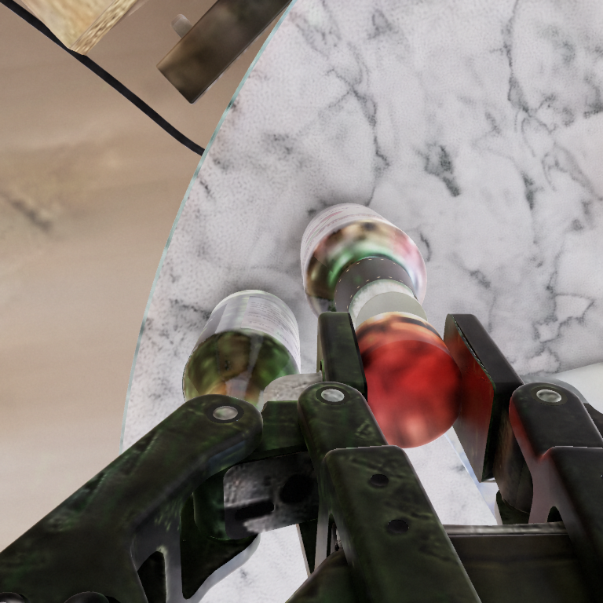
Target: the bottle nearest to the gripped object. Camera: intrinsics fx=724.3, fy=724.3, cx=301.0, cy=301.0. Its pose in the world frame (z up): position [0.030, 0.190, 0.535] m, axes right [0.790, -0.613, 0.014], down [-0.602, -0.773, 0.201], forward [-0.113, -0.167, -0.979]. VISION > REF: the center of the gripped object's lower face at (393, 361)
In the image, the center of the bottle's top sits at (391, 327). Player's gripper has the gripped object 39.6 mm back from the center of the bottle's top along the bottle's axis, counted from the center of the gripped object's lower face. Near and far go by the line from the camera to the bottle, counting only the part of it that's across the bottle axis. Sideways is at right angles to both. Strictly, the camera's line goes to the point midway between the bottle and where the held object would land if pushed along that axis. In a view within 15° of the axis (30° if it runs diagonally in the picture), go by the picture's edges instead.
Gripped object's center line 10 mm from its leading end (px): (400, 377)
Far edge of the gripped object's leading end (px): (416, 404)
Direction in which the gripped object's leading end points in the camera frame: [-0.04, -0.27, 0.96]
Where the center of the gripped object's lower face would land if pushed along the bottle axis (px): (374, 322)

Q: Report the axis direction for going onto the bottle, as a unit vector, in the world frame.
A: [0.00, 0.00, -1.00]

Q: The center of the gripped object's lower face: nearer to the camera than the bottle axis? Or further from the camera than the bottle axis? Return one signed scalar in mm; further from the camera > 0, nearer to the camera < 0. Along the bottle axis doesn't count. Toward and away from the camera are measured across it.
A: -3.6

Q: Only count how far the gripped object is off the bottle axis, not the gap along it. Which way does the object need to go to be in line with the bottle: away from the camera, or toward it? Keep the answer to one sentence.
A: It needs to go away from the camera.

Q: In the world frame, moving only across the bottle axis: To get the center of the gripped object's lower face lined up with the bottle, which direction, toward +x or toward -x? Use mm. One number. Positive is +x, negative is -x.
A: 3.1

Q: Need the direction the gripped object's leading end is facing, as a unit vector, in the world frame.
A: [0.02, 0.07, -1.00]

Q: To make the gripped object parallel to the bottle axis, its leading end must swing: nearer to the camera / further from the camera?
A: Further
